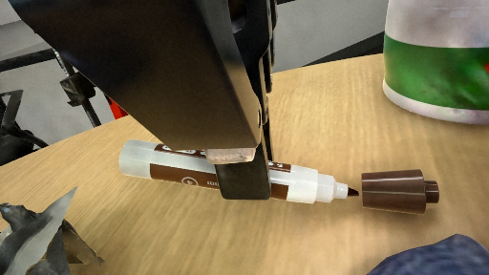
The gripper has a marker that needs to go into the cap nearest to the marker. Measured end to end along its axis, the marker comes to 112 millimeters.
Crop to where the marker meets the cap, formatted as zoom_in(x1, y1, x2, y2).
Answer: zoom_in(290, 140, 390, 240)
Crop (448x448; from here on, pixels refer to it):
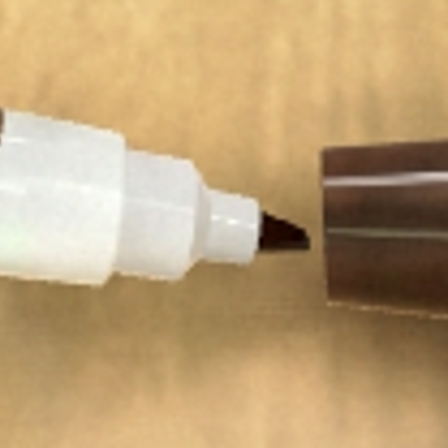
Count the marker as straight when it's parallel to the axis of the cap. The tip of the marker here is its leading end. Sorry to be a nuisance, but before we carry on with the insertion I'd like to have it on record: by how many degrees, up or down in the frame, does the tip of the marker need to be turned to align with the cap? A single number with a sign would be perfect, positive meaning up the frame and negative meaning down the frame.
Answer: +8°
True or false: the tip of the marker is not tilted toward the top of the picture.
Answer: True
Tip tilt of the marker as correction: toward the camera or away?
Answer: As correction, the tip should be tilted 17° toward the camera.
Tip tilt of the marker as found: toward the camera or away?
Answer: As found, the tip is tilted 17° away from the camera.
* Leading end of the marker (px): (315, 242)
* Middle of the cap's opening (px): (323, 225)
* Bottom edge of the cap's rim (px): (326, 297)
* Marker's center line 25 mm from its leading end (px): (67, 203)
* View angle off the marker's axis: 73°
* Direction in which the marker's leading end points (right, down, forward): [0.98, 0.14, -0.11]
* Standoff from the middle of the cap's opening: 0.9 mm
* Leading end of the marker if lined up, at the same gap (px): (314, 225)
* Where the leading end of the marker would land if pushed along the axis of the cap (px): (324, 243)
